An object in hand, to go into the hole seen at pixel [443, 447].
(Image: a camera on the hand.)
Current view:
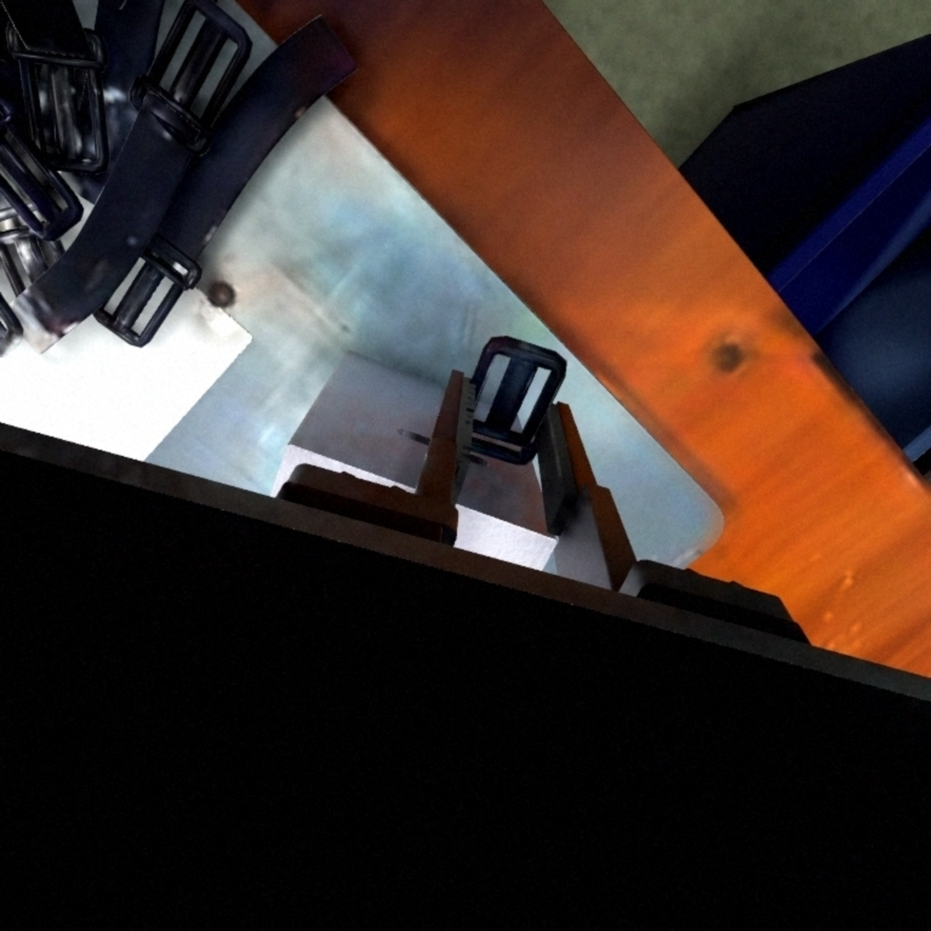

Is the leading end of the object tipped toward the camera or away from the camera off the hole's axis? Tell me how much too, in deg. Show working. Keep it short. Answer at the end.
If it were straight, the object would be seen about 71° from end-on
It's seen about 46° from end-on
Its back end leans 71 - 46 = 25° toward the camera, so its leading end points away from the camera
=> away, 25 degrees
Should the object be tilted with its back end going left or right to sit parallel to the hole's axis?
right
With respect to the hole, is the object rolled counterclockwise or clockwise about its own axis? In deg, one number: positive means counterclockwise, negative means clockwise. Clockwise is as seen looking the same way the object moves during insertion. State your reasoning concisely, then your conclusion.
Across its leading end, its midline runs from (443,441) to (525,466)
Matched to the hole, that would run from (443,442) to (525,465)
So it's rolled about 2° clockwise
=> -2
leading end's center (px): (485,453)
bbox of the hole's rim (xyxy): [396, 428, 488, 466]
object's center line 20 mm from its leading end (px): (504,408)
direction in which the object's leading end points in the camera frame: [-0.26, 0.65, 0.71]
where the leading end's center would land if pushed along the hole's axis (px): (480,463)
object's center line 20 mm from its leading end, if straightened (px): (510,397)
